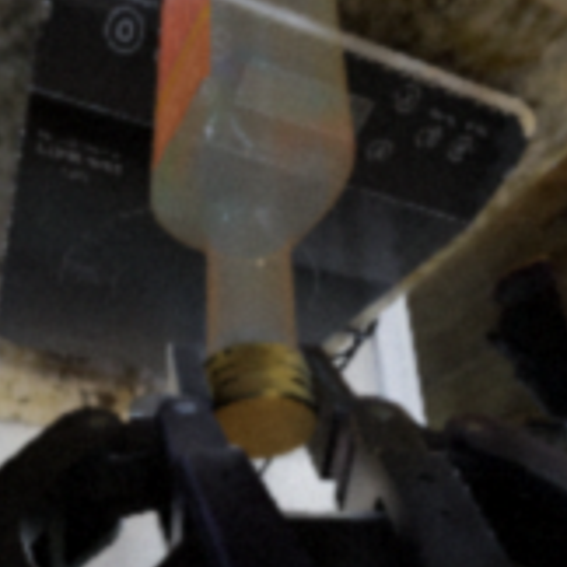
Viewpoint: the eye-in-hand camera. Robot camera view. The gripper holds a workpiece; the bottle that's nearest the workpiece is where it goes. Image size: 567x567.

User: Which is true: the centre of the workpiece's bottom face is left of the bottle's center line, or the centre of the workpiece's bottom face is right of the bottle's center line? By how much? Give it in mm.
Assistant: Left, 0.3 mm
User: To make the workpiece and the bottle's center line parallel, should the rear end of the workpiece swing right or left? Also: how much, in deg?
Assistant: Left, 6 deg
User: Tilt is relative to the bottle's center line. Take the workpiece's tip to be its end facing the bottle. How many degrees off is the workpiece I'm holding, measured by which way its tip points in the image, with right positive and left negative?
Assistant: -6°
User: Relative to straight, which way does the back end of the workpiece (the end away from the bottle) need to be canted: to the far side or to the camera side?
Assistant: Far side
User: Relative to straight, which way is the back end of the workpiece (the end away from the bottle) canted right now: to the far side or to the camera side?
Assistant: Camera side
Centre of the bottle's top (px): (251, 361)
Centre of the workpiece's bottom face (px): (250, 379)
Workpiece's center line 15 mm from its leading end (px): (257, 425)
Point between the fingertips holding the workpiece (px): (242, 375)
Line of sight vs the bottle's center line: 62 deg
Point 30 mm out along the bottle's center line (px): (254, 465)
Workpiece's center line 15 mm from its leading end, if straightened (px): (252, 431)
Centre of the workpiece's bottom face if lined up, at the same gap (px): (252, 382)
